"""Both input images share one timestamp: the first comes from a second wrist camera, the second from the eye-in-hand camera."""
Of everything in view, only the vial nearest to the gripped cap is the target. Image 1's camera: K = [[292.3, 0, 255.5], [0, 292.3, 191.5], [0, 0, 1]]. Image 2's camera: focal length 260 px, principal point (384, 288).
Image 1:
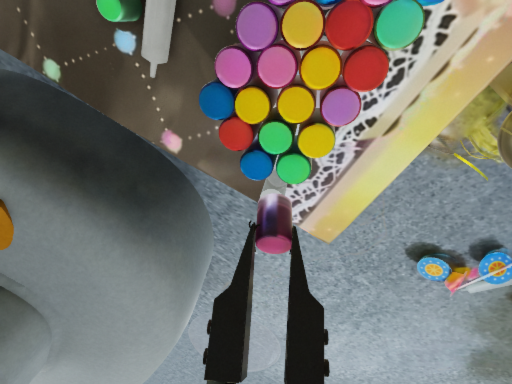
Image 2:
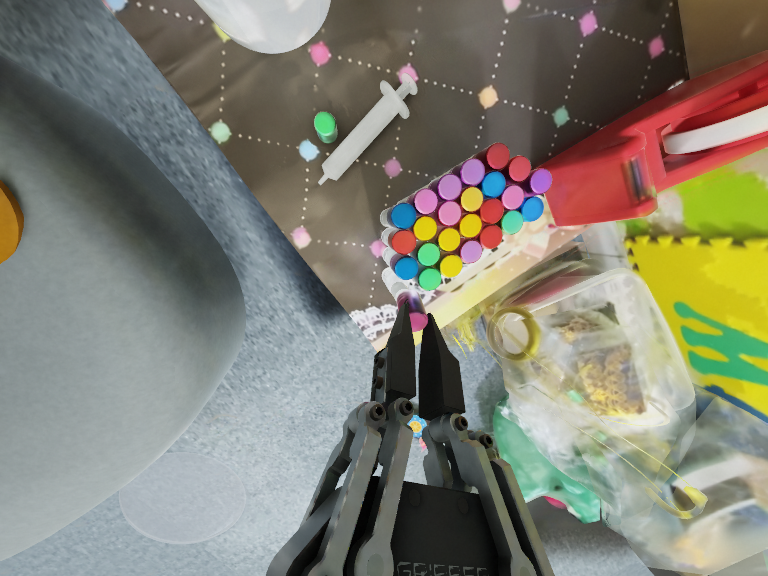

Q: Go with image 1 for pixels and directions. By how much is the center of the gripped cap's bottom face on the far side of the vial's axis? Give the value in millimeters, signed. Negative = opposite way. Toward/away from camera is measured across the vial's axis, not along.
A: -1
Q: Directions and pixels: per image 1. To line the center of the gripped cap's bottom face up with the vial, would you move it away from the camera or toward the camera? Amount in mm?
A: away, 1 mm
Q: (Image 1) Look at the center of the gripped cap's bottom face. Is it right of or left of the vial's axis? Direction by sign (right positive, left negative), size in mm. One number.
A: +2
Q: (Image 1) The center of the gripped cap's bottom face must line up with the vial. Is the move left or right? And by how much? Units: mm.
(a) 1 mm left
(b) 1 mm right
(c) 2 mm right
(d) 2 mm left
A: d
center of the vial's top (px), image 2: (404, 297)
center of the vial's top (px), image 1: (271, 199)
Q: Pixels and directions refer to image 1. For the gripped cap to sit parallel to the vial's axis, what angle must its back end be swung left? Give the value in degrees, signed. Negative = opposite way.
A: +9.7
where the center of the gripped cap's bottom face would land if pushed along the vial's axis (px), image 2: (407, 297)
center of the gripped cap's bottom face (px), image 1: (274, 204)
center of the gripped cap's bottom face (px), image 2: (408, 299)
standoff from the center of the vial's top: 5 mm
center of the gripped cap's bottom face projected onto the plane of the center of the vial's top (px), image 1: (276, 198)
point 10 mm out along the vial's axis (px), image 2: (407, 301)
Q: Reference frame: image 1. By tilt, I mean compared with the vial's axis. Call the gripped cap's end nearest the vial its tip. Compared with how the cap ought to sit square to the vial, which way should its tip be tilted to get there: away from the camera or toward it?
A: Away from the camera
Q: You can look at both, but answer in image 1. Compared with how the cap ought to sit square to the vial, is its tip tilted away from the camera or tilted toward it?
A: Toward it
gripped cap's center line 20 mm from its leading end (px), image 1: (273, 238)
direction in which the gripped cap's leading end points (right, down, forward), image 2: [-0.08, -0.55, 0.83]
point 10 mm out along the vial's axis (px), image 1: (268, 210)
